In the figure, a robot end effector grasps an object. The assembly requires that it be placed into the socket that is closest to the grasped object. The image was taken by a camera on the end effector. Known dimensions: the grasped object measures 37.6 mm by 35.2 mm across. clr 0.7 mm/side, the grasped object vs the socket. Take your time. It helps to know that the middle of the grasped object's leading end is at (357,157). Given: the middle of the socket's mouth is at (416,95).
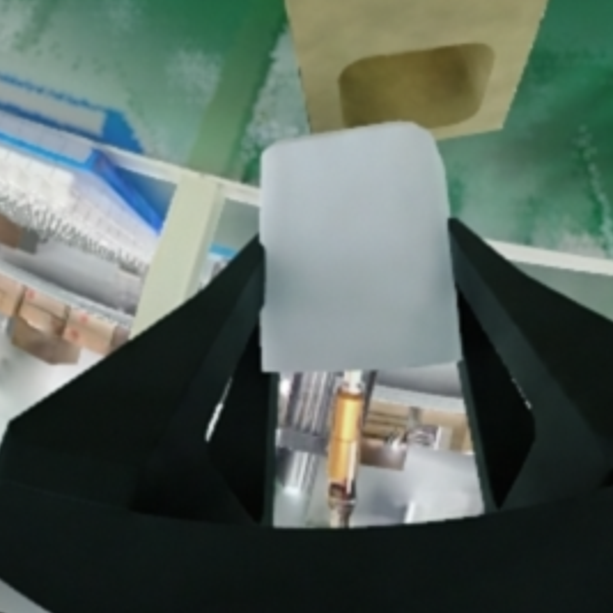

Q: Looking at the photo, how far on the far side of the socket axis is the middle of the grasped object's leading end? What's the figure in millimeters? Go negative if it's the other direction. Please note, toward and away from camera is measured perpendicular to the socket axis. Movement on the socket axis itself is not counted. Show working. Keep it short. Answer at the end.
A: Leading end at (357,157), socket at (416,95)
Gap along the axis ≈ 16.4 mm
Pushed straight in, it lands at (346,99)
Its miss has a component of 11.4 px to the near side
Scale that way ≈ 2.21 px/mm
Offset = 11.4 / 2.21 = 5.2 mm
=> -5.2
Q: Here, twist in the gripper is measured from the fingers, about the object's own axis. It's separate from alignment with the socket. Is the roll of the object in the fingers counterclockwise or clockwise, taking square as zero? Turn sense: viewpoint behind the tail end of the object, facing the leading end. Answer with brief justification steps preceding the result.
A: Across its leading end, its midline runs from (284,167) to (435,145)
Square in the fingers, that would run from (279,160) to (436,152)
So it's rolled about 15° counterclockwise
=> Counterclockwise
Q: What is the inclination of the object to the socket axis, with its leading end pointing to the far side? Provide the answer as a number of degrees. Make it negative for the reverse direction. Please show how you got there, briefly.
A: Leading end at (357,157)
30 mm back along its center line: (364,286)
If it were straight, that would be at (381,282)
The difference has a component of 3.2 px to the far side
At about 1.21 px/mm, that's 3.2 / 1.21 = 2.6 mm
Its tail end leans asin(2.6 / 30) = 5° that way, so its leading end points to the near side
=> -5
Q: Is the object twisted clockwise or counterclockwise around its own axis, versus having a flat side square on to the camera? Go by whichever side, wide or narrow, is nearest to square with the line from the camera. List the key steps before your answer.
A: Across its leading end, its midline runs from (284,167) to (435,145)
Square to the camera, that would run from (279,160) to (436,152)
So it's rolled about 15° counterclockwise
=> Counterclockwise
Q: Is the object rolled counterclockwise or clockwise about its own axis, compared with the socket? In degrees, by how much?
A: 15° counterclockwise
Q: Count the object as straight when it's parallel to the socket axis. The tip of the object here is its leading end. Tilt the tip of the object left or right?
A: Left
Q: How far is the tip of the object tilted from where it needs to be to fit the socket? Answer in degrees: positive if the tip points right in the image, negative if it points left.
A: +8°
